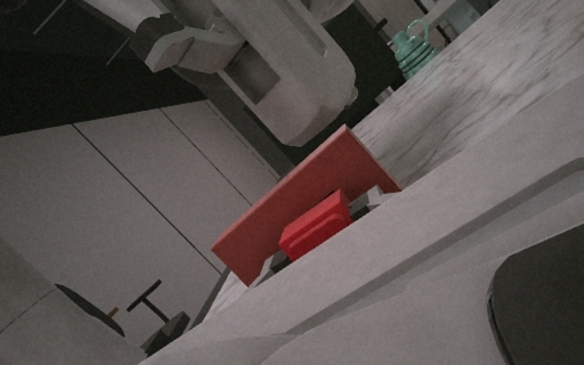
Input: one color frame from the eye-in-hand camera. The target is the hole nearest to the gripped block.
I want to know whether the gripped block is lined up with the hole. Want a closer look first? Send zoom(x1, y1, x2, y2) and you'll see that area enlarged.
zoom(210, 120, 390, 300)
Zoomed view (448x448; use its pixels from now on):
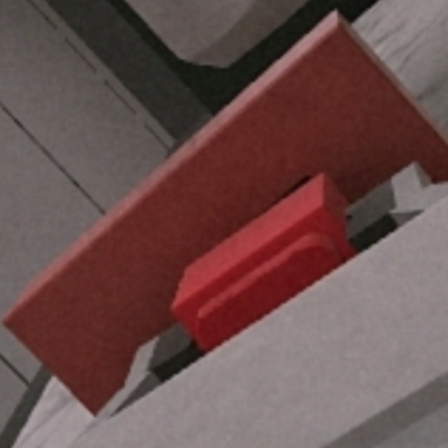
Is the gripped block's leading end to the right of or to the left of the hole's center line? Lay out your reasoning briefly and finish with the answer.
Leading end at (305, 286), hole at (300, 293)
Gap along the axis ≈ 0.7 mm
Pushed straight in, it lands at (305, 285)
Its miss has a component of 5.2 px to the right
Scale that way ≈ 5.46 px/mm
Offset = 5.2 / 5.46 = 1.0 mm
Final answer: Right
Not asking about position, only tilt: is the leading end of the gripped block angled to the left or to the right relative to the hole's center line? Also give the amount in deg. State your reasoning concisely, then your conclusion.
Leading end at (305, 286)
10 mm back along its center line: (304, 309)
If it were straight, that would be at (305, 309)
The difference has a component of 0.8 px to the left
At about 5.8 px/mm, that's 0.8 / 5.8 = 0.1 mm
Its back end leans asin(0.1 / 10) = 1° that way, so its leading end points to the right
Final answer: 1° right
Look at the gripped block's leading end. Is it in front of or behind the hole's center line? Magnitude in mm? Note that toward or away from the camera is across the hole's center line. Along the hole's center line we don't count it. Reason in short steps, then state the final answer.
Leading end at (305, 286), hole at (300, 293)
Gap along the axis ≈ 0.7 mm
Pushed straight in, it lands at (305, 285)
Its miss has a component of 7.9 px toward the viewer
Scale that way ≈ 5.06 px/mm
Offset = 7.9 / 5.06 = 1.6 mm
Final answer: 1.6 mm in front
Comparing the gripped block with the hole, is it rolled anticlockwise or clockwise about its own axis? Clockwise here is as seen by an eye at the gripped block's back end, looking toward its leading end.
Clockwise
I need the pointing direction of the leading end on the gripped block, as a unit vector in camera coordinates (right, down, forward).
[0.12, -0.26, 0.96]
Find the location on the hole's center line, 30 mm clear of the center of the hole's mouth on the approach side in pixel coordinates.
(297, 368)
